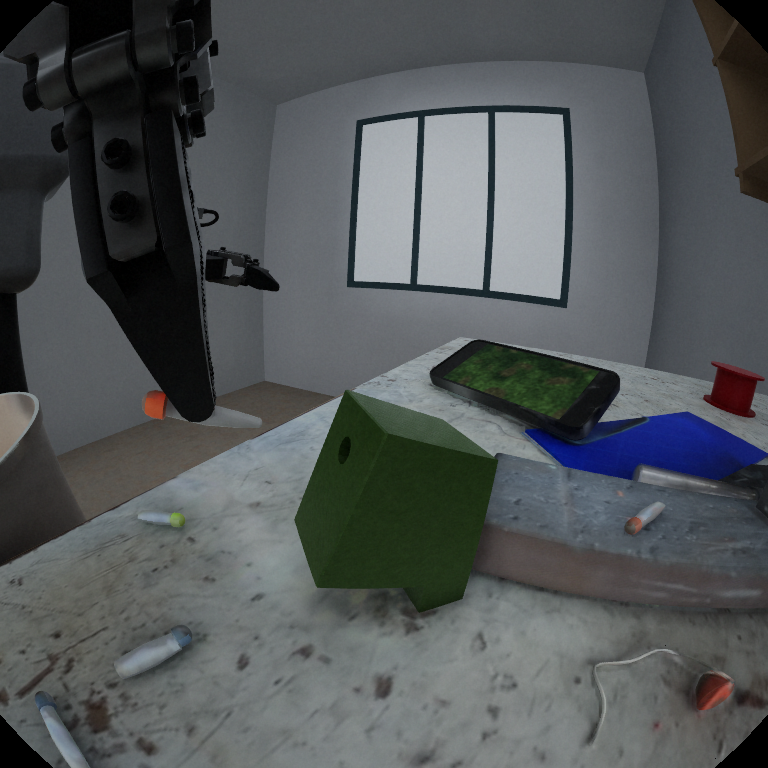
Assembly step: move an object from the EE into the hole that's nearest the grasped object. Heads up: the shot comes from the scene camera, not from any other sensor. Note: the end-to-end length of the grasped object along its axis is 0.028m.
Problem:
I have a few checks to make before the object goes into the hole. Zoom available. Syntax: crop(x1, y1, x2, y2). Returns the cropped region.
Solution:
crop(80, 310, 400, 630)
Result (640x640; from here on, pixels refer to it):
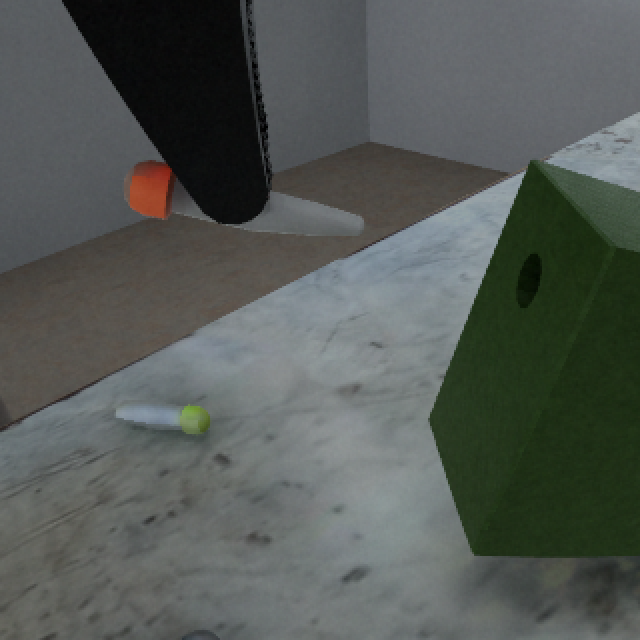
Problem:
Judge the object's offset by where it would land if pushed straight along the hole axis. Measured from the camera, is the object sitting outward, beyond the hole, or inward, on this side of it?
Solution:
Outward
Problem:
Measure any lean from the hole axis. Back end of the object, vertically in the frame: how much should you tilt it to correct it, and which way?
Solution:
6°, up
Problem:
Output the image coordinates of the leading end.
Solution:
(362, 226)
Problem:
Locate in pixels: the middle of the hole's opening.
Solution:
(528, 280)
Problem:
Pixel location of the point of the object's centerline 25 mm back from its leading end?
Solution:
(146, 188)
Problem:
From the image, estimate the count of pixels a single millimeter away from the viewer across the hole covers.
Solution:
3.5
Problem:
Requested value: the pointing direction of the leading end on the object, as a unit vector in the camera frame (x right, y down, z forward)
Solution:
[0.87, 0.18, 0.47]
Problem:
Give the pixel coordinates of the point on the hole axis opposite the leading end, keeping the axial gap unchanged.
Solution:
(364, 240)
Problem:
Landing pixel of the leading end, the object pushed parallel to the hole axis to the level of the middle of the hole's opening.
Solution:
(521, 267)
